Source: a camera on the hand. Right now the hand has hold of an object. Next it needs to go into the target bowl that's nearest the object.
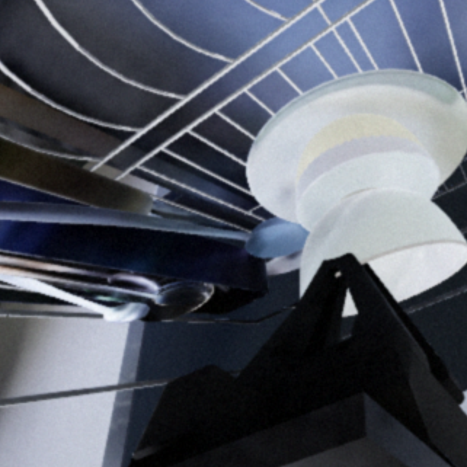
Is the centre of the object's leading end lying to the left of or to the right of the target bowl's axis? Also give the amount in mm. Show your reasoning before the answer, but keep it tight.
Leading end at [362, 206], target bowl at [370, 200]
Gap along the axis ≈ 2.2 mm
Pushed straight in, it lands at [362, 204]
Its miss has a component of 9.3 px to the left
Scale that way ≈ 1.29 px/mm
Offset = 9.3 / 1.29 = 7.2 mm
So: Left, 7.2 mm
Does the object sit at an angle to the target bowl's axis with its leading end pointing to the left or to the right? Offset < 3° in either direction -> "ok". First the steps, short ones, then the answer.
Leading end at [362, 206]
50 mm back along its center line: [383, 267]
If it were straight, that would be at [381, 268]
The difference has a component of 2.4 px to the right
At about 1.48 px/mm, that's 2.4 / 1.48 = 1.6 mm
Its rear end leans asin(1.6 / 50) = 2° that way, so its leading end points to the left
So: ok
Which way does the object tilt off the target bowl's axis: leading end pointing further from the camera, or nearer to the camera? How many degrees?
0°
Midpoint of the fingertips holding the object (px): [342, 254]
